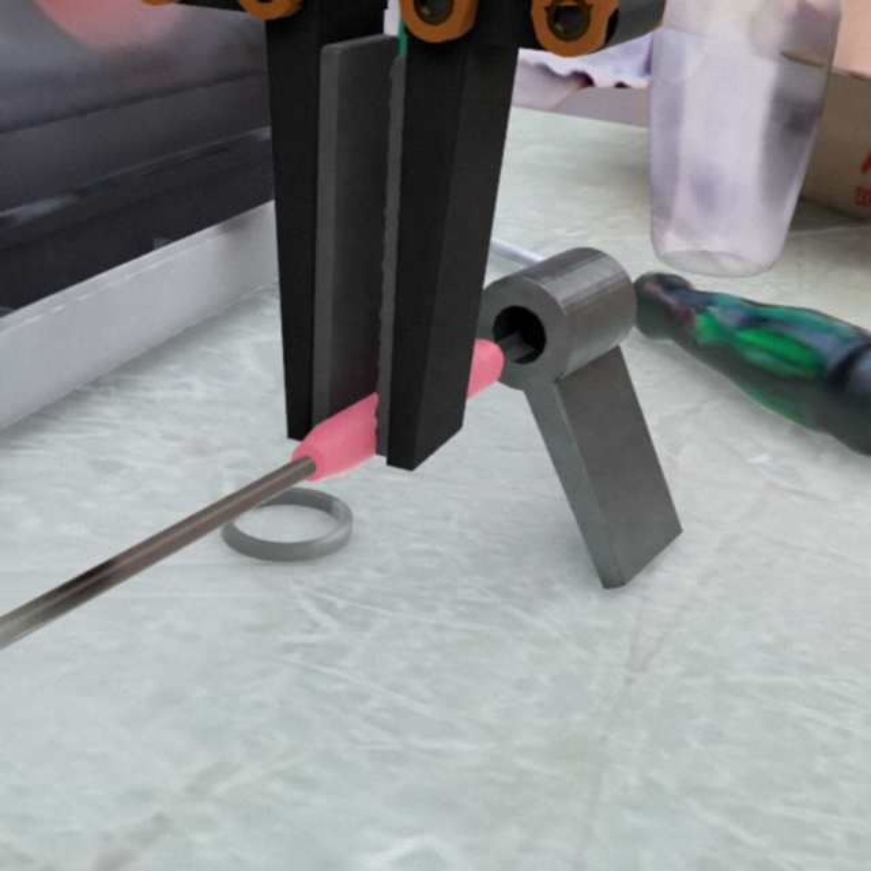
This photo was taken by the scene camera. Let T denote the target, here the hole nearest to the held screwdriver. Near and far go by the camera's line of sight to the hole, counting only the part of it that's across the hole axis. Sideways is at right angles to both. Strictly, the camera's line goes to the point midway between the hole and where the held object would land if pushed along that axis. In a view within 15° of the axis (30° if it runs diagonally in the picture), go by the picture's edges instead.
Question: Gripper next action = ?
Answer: Tilt the held screwdriver's rear end 7° farther from the camera, pivoting on its leading end. Shift the held screwdriver 1.3 mm up in the image and 1.1 mm closer to the camera. Then slide it straight in.
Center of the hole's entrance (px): [519, 335]
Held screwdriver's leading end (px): [488, 357]
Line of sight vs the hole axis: 33°
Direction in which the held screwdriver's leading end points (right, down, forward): [0.44, -0.27, 0.86]
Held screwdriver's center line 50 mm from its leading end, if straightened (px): [340, 433]
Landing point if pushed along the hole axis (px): [517, 342]
